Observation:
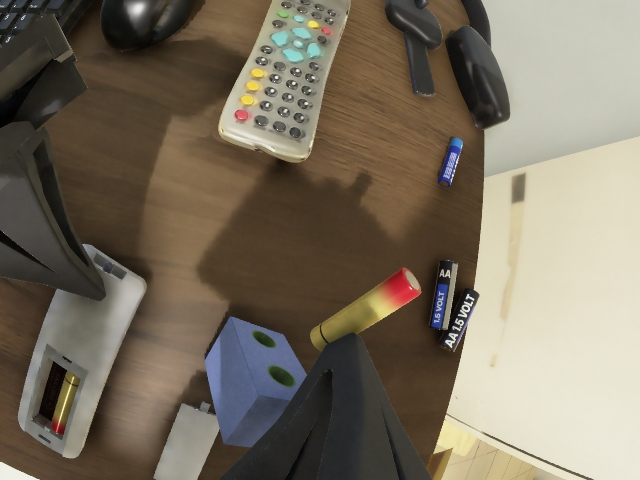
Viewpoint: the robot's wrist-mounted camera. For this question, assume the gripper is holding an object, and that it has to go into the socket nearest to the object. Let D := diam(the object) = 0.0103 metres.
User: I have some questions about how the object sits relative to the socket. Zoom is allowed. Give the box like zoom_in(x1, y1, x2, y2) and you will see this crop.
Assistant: zoom_in(190, 180, 410, 400)
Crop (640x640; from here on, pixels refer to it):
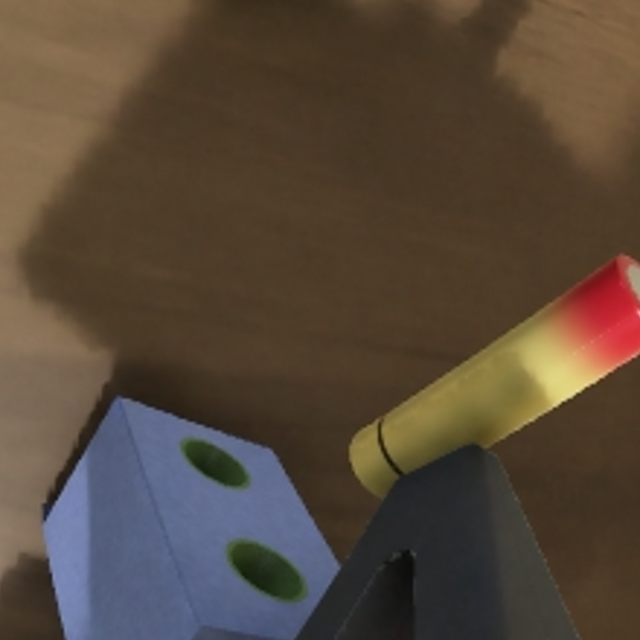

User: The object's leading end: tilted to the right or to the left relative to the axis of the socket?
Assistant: Left

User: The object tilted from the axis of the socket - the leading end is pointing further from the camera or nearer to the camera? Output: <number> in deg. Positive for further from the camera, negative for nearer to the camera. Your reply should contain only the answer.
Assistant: 21

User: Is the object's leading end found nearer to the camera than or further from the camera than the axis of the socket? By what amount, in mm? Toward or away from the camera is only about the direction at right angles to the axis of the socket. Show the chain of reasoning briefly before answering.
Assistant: Leading end at (373, 468), socket at (266, 570)
Gap along the axis ≈ 22.0 mm
Pushed straight in, it lands at (288, 587)
Its miss has a component of 1.8 px nearer to the camera
Scale that way ≈ 3.35 px/mm
Offset = 1.8 / 3.35 = 0.5 mm
Answer: Nearer, 0.5 mm

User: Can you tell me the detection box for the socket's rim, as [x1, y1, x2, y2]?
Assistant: [230, 542, 302, 598]

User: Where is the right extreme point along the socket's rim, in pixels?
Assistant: (301, 593)

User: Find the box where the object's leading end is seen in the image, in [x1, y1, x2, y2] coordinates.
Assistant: [343, 434, 401, 503]

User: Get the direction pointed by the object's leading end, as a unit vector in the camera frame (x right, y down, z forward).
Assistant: [-0.68, 0.59, 0.45]
